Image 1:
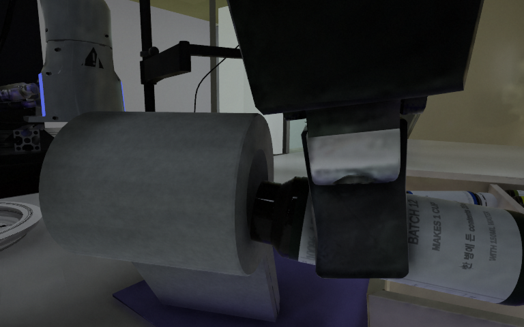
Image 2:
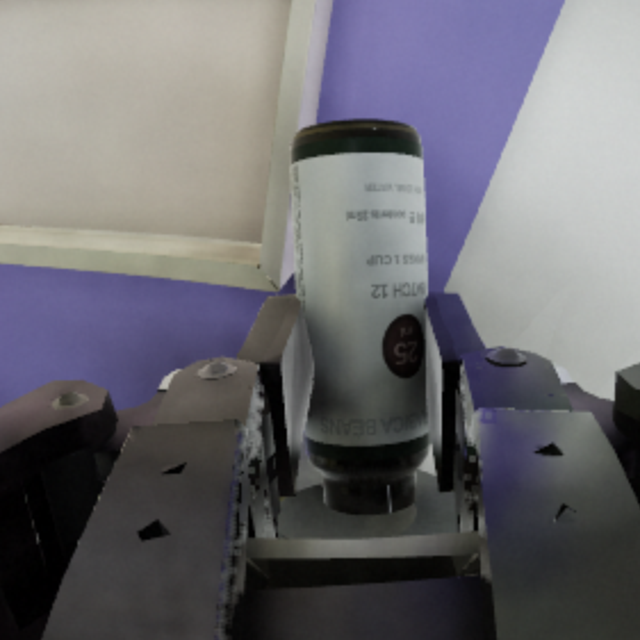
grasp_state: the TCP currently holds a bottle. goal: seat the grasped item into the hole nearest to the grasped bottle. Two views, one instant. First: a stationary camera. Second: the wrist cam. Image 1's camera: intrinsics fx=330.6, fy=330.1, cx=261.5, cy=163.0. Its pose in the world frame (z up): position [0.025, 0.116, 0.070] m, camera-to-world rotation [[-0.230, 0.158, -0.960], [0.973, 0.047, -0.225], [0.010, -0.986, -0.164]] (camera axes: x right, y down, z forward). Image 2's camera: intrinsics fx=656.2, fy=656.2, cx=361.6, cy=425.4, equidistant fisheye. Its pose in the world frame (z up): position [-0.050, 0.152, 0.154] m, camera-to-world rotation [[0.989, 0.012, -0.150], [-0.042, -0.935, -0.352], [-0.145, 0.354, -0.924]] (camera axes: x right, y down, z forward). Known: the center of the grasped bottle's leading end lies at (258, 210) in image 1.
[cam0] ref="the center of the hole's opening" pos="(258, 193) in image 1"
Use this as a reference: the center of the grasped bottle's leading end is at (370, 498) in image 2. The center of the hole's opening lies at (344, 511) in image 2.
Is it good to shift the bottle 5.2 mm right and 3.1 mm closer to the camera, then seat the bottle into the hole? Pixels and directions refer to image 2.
Not yet. That move goes the wrong way. Swing the bottle's tail end 6 deg closer to the camera, pivoting on its leading end. Move the bottle 5.2 mm left and 3.1 mm closer to the camera. Then slide it straight in.
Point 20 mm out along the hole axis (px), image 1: (324, 197)
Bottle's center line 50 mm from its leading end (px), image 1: (437, 243)
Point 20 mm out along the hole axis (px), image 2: (338, 414)
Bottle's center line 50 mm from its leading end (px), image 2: (359, 238)
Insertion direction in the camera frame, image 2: [0.04, 0.94, 0.35]
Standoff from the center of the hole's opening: 1.1 mm
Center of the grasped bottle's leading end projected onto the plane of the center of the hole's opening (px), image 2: (370, 503)
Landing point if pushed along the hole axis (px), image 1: (254, 209)
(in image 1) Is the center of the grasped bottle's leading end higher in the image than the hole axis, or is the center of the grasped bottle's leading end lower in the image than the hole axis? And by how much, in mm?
Lower, 5.1 mm
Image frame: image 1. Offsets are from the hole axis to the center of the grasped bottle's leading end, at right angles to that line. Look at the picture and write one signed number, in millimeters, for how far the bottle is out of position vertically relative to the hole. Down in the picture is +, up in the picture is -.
+5.1 mm
